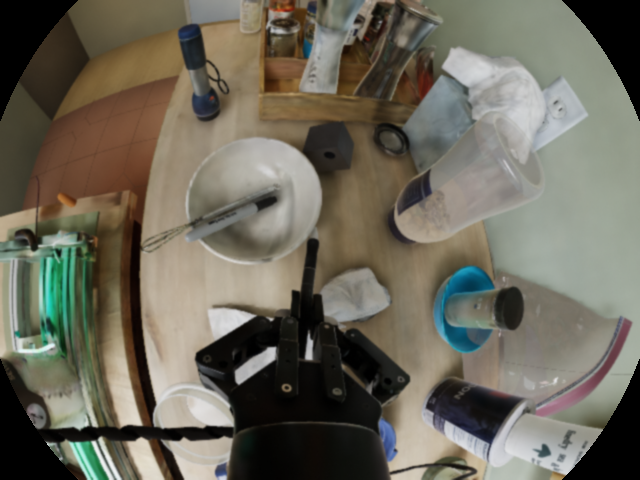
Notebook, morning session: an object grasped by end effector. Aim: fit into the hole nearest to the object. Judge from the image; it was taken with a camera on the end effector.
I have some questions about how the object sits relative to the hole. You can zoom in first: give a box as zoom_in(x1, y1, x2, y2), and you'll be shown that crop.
zoom_in(270, 80, 450, 260)
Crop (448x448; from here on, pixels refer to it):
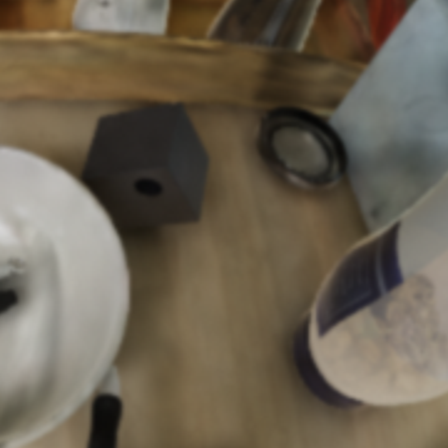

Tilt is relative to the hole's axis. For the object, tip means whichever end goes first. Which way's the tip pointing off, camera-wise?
Away from the camera.

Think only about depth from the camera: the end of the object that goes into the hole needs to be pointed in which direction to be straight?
Toward the camera

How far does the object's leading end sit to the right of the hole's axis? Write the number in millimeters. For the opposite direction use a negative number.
1.5

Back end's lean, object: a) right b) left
a

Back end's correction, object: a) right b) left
b
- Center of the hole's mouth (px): [148, 187]
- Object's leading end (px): [112, 367]
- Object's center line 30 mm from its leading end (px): [103, 434]
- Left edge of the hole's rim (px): [134, 184]
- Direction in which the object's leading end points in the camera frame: [0.11, -0.87, 0.47]
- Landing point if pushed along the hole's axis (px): [152, 182]
